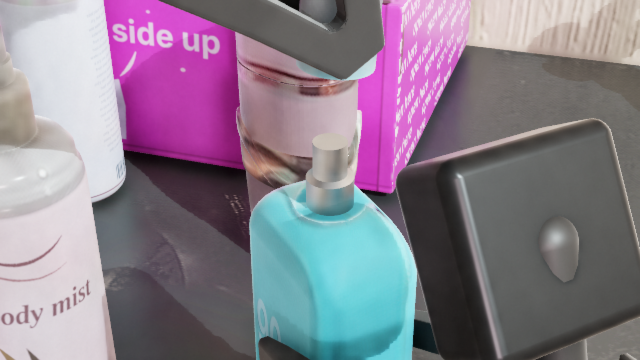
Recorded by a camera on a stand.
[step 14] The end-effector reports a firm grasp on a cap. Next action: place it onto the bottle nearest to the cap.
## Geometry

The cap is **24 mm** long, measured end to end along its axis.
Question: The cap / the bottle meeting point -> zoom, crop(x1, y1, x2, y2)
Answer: crop(220, 0, 390, 170)
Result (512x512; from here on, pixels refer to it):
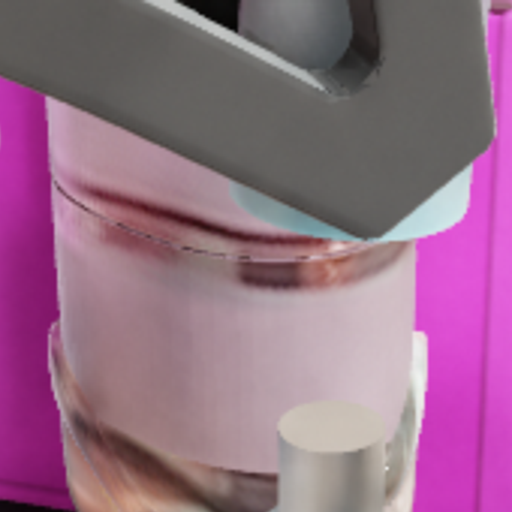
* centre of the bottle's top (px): (331, 426)
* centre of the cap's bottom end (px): (347, 193)
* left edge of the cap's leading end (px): (227, 184)
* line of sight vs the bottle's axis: 61 deg
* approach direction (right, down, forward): [0.01, 0.85, 0.53]
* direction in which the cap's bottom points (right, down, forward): [-0.07, 0.87, 0.49]
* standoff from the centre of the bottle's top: 24.2 mm
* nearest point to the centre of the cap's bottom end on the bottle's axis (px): (331, 187)
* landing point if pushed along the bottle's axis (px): (347, 432)
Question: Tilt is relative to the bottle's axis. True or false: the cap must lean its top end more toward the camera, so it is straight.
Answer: True
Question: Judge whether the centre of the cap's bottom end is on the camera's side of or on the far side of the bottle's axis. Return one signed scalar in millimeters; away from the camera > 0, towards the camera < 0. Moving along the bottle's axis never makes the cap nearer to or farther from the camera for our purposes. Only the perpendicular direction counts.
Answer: -1.2
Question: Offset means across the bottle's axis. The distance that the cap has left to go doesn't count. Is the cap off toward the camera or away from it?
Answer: toward
